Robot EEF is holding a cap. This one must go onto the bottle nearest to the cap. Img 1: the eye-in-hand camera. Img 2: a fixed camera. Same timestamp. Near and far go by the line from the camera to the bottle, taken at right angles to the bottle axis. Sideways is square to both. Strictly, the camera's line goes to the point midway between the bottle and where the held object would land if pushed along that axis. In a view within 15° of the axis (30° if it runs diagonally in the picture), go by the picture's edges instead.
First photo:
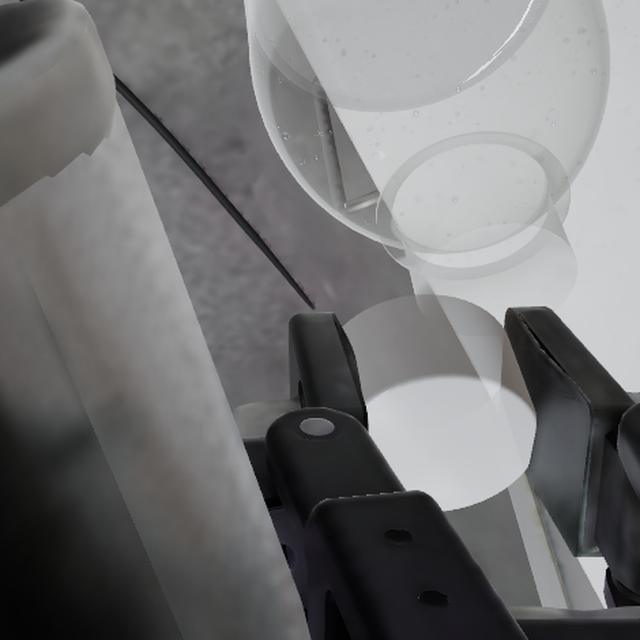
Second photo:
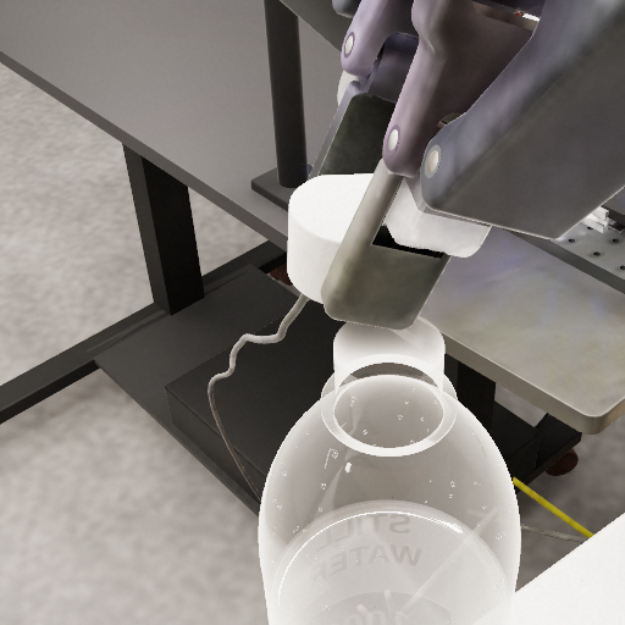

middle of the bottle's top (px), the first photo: (473,214)
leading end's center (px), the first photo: (415,366)
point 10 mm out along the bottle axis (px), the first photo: (485,252)
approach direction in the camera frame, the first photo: [0.04, -0.67, 0.74]
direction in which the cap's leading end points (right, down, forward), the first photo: [0.05, -0.60, 0.80]
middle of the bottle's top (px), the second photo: (388,398)
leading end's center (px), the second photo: (350,268)
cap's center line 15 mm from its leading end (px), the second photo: (355,215)
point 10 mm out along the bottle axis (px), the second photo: (388,369)
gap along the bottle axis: 30.1 mm
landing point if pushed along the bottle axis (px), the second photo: (353,362)
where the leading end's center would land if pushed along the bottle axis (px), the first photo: (387,241)

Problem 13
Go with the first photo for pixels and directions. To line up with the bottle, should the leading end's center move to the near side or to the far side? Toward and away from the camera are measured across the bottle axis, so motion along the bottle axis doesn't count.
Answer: near side

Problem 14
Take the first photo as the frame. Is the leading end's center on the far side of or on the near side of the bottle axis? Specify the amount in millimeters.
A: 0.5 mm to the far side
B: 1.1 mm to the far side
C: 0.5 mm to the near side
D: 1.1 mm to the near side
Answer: B

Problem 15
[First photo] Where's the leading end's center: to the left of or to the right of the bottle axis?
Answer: left

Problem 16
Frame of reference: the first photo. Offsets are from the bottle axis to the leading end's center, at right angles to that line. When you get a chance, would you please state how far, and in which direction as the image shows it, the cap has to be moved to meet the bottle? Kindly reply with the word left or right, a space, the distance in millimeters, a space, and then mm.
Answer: right 15.4 mm

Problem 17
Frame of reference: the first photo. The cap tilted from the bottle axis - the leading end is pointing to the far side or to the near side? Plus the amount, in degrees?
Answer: far side, 5°

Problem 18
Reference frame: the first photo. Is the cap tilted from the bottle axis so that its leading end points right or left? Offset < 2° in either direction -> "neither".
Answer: neither
